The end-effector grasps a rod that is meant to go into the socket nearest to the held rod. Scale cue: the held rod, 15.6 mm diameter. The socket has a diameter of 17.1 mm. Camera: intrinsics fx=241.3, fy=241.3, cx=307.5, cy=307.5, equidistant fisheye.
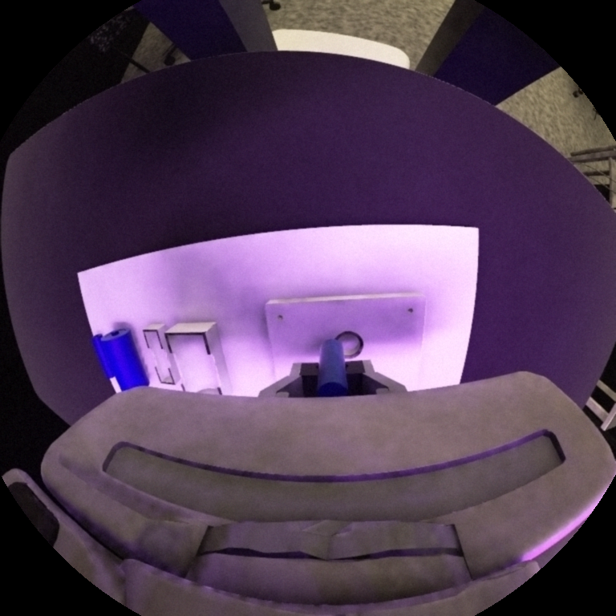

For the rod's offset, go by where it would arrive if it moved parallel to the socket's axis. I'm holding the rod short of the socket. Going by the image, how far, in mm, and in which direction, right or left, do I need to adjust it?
11.3 mm, right
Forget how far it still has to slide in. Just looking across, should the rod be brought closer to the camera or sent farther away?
farther away
